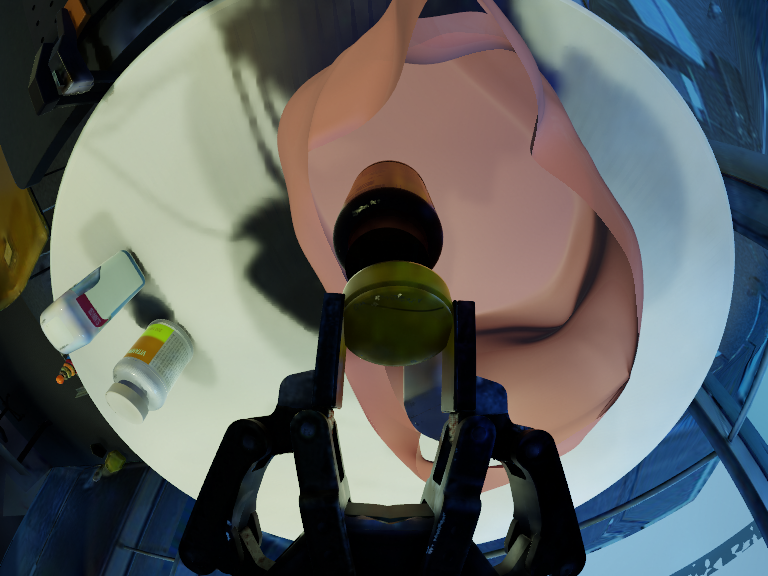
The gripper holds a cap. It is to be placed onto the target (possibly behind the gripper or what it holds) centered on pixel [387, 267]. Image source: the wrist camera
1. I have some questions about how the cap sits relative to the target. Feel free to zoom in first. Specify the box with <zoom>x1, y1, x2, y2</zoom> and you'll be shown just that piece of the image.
<zoom>300, 170, 510, 380</zoom>
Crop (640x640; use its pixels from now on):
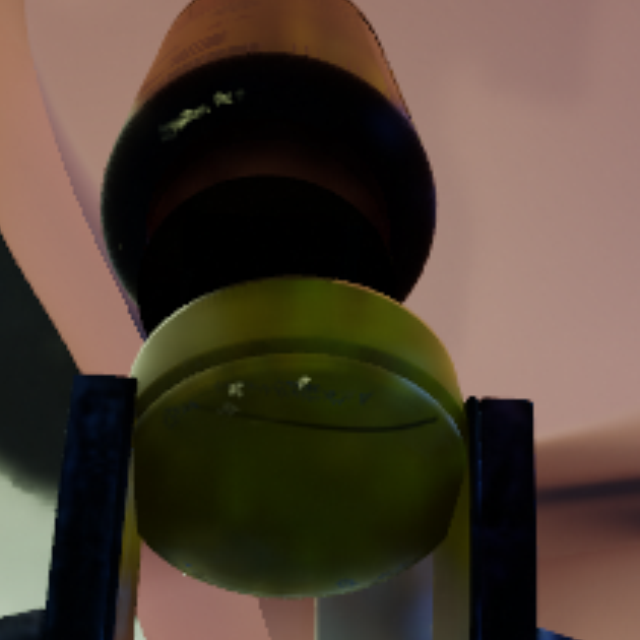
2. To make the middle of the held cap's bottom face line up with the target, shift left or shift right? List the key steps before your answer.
Leading end at (293, 409), target at (266, 297)
Gap along the axis ≈ 7.8 mm
Pushed straight on, it lands at (292, 375)
Its miss has a component of 26.4 px right
Scale that way ≈ 8.05 px/mm
Offset = 26.4 / 8.05 = 3.3 mm
=> left
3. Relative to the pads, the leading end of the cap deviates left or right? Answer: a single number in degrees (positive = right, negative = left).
-1
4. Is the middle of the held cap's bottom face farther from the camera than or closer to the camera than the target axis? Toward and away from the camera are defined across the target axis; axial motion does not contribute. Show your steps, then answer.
Leading end at (293, 409), target at (266, 297)
Gap along the axis ≈ 7.8 mm
Pushed straight on, it lands at (292, 375)
Its miss has a component of 78.2 px farther from the camera
Scale that way ≈ 7.06 px/mm
Offset = 78.2 / 7.06 = 11.1 mm
=> farther
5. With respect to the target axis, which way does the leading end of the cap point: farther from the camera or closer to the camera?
closer
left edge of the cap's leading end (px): (127, 409)
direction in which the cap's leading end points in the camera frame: [0.01, -0.66, 0.75]
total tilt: 12 deg
